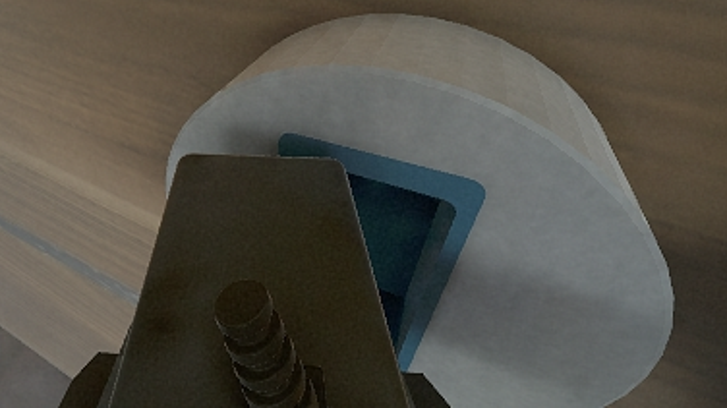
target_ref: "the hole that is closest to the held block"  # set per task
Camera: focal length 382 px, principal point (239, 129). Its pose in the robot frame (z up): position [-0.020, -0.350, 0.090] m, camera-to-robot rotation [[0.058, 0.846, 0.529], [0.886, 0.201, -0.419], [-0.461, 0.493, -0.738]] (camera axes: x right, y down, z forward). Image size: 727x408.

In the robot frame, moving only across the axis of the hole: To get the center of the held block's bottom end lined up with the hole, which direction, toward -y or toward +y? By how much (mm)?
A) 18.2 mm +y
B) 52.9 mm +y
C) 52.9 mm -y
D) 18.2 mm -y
A
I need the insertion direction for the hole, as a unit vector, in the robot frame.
[0.00, 0.00, -1.00]
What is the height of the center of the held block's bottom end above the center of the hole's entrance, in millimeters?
9.2 mm
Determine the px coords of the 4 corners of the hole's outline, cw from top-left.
(291, 156), (460, 204), (391, 372), (280, 319)
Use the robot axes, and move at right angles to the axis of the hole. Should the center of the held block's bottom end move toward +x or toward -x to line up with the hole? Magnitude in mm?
+x, 8.9 mm
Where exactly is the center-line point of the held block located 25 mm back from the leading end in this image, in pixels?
(253, 381)
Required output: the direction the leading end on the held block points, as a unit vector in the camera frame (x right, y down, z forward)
[0.05, -0.57, 0.82]
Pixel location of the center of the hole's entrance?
(347, 276)
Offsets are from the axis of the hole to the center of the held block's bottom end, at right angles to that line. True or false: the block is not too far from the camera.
True
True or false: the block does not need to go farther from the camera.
False
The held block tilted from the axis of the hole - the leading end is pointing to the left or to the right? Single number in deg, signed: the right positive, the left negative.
-24
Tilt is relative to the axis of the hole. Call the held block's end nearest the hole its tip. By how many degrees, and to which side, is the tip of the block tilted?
24° to the left
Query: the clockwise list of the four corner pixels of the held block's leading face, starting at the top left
(179, 147), (343, 153), (308, 324), (197, 319)
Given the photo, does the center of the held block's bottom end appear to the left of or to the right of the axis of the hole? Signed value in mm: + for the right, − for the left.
-19.8
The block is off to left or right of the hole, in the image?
Left
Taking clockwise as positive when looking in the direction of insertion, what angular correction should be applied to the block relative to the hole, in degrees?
-2°
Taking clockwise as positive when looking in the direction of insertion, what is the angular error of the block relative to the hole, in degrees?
2°
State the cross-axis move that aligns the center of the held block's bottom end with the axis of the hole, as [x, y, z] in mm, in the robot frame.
[8.9, 18.2, 0.0]
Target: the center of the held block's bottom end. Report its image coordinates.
(256, 253)
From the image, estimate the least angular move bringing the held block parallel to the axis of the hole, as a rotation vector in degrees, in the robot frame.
[24, -3, 0]
